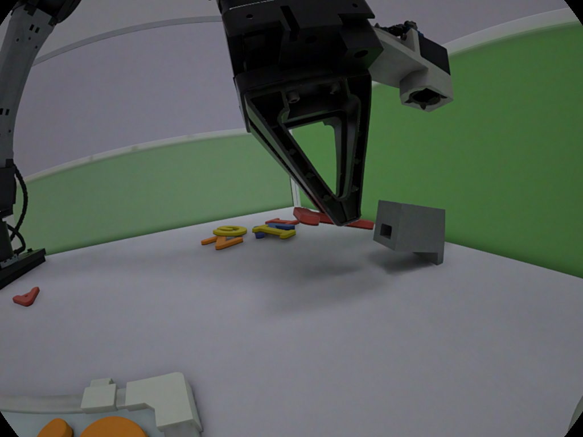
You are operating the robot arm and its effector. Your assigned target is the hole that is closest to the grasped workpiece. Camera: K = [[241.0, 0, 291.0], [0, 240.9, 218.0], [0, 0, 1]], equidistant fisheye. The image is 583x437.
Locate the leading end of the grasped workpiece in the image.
(372, 225)
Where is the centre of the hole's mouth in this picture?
(385, 230)
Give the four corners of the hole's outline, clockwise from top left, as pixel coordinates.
(381, 222), (392, 226), (390, 239), (379, 235)
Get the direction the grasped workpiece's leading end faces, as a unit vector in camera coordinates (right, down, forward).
[0.98, 0.14, 0.14]
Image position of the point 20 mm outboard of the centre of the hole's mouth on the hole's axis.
(355, 228)
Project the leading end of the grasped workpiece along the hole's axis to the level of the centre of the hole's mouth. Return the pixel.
(388, 226)
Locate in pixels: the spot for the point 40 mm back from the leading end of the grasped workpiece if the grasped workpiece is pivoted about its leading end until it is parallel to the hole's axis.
(303, 219)
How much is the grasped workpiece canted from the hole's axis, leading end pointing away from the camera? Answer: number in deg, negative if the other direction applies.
-1
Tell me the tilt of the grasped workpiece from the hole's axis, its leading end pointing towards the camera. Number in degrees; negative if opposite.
1
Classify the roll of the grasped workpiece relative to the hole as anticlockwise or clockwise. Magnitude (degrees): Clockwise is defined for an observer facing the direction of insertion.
Unclear from this view: somewhere between 6° clockwise and 22° anticlockwise. I'd look again from closer, or from another side.
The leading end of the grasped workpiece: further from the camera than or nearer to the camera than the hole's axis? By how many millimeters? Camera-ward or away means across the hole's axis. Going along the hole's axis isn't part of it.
Nearer, 2.6 mm
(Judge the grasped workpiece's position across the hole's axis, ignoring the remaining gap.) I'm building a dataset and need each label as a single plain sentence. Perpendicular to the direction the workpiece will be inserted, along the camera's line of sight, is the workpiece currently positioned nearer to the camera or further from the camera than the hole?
It is positioned nearer to the camera.
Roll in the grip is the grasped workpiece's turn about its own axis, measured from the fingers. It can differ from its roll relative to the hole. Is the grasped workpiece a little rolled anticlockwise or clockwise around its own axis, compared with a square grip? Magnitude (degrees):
Can't tell exactly from this view: somewhere between 30° clockwise and 2° clockwise. A closer look or another angle would help.
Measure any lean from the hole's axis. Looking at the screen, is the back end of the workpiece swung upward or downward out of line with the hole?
upward
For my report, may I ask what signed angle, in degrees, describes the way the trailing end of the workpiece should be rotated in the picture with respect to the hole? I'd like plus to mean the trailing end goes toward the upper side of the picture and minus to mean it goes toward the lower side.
-3°
